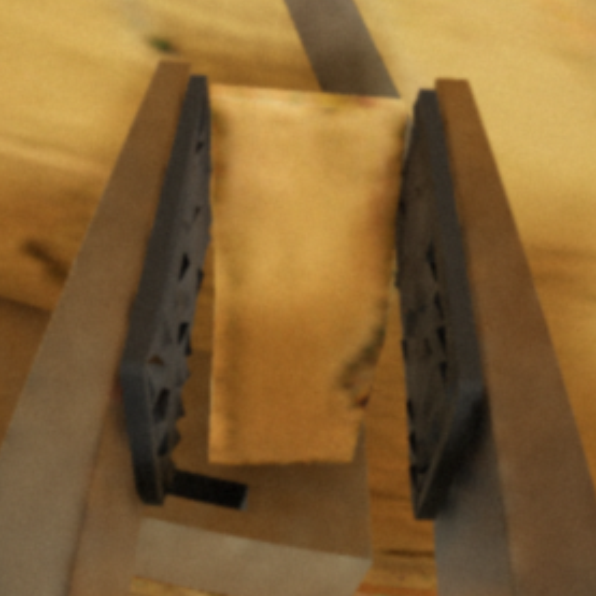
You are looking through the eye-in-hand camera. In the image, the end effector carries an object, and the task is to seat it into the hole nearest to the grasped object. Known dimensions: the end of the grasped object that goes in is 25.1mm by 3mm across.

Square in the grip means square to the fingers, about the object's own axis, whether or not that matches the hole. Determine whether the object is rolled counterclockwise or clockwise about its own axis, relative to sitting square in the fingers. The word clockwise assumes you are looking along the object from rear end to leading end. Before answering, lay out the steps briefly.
Across its leading end, its midline runs from (209, 460) to (350, 456)
Square in the fingers, that would run from (209, 453) to (351, 463)
So it's rolled about 7° counterclockwise
So: Counterclockwise

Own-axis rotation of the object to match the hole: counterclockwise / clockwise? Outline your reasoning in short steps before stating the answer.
Across its leading end, its midline runs from (209, 460) to (350, 456)
Matched to the hole, that would run from (209, 452) to (351, 463)
So it's rolled about 7° counterclockwise
So: Clockwise

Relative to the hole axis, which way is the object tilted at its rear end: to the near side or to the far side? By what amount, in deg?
11 deg to the near side

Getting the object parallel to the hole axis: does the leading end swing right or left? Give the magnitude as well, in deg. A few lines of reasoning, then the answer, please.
Leading end at (280, 459)
50 mm back along its center line: (301, 253)
If it were straight, that would be at (370, 229)
The difference has a component of 60.0 px left
At about 7.23 px/mm, that's 60.0 / 7.23 = 8.3 mm
Its rear end leans asin(8.3 / 50) = 10° that way, so its leading end points right
So: 10 deg left

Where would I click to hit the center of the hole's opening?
(170, 481)

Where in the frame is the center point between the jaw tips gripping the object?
(307, 157)

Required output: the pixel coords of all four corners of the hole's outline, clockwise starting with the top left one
(97, 449), (249, 484), (246, 511), (90, 475)

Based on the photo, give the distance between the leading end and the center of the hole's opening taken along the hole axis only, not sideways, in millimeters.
12.4

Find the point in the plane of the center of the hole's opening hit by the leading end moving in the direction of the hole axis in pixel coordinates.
(263, 501)
